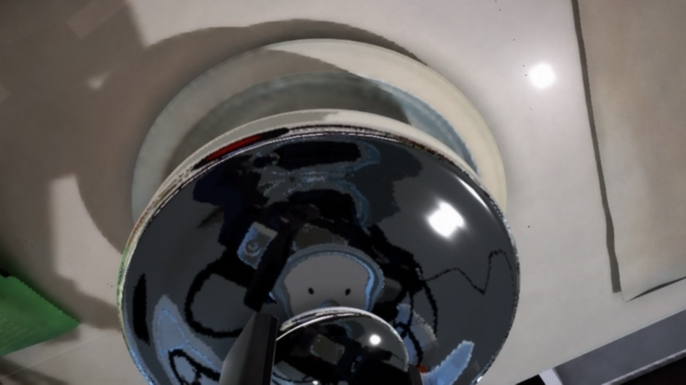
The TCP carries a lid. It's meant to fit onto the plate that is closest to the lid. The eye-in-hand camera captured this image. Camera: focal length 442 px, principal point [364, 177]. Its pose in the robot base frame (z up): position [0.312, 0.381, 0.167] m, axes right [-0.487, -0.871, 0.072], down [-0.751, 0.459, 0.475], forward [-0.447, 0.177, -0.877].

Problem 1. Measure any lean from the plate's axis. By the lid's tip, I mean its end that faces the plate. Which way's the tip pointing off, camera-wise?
Away from the camera.

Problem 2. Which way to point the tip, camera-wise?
Toward the camera.

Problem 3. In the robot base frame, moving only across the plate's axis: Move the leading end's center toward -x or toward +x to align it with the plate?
+x

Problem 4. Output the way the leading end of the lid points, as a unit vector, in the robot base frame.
[-0.07, 0.08, -0.99]

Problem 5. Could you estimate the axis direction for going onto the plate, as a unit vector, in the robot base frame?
[0.00, 0.00, -1.00]

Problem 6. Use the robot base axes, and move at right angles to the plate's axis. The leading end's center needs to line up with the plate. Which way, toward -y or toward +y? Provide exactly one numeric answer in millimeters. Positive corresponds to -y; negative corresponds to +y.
0.2

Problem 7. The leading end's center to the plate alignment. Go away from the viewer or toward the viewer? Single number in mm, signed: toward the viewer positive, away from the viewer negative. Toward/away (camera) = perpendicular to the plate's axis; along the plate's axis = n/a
2.4

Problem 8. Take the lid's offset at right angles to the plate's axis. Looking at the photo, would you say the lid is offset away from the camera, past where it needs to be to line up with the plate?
Yes
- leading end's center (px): [327, 288]
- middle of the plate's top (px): [324, 232]
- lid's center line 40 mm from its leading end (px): [333, 378]
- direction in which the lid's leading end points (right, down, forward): [-0.11, -0.38, 0.92]
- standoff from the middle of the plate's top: 30.2 mm
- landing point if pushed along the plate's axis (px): [327, 237]
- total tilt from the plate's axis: 6°
